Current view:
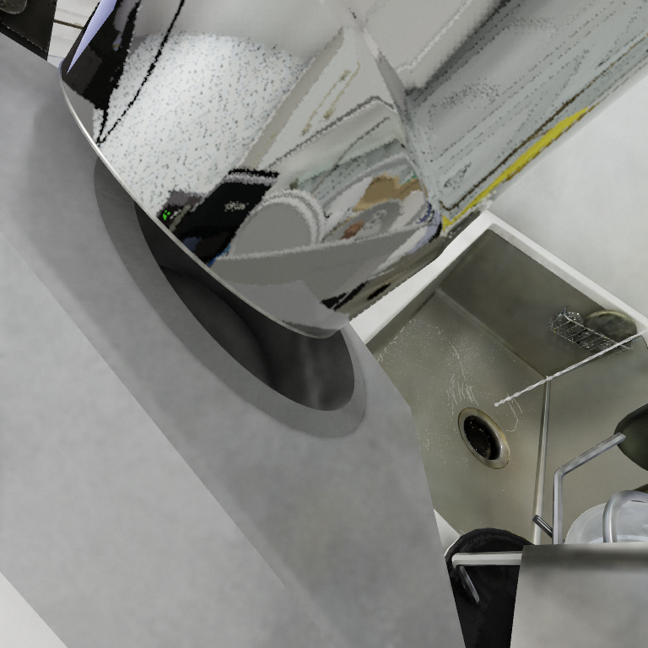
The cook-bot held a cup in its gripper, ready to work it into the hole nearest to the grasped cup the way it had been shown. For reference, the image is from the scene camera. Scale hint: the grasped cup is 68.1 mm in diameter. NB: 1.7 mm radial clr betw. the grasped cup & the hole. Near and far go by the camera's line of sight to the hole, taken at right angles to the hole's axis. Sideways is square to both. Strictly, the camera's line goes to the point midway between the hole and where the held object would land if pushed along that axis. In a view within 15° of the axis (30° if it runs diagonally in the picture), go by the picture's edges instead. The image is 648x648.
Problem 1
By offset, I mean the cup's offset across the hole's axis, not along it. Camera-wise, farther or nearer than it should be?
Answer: Nearer

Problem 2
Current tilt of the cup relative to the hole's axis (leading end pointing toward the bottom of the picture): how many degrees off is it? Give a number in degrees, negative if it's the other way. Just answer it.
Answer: +1

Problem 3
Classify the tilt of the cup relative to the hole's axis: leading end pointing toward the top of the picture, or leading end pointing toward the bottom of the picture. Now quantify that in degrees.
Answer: 1 degree down

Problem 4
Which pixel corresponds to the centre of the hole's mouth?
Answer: (276, 285)

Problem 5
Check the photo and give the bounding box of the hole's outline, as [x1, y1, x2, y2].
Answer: [133, 164, 354, 410]

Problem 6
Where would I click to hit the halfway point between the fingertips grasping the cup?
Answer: (460, 109)

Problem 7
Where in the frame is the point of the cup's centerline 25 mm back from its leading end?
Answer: (328, 140)

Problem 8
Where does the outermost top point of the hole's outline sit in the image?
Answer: (169, 164)

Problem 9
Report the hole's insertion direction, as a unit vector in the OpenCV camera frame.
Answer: [-0.79, 0.55, 0.28]

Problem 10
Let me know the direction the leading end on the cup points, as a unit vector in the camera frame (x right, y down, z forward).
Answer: [-0.77, 0.57, 0.28]

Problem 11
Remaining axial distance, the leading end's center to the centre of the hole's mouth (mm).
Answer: 6 mm

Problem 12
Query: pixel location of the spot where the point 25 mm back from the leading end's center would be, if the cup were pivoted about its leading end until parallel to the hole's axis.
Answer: (330, 142)

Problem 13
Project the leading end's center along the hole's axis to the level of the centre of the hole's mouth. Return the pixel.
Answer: (230, 236)
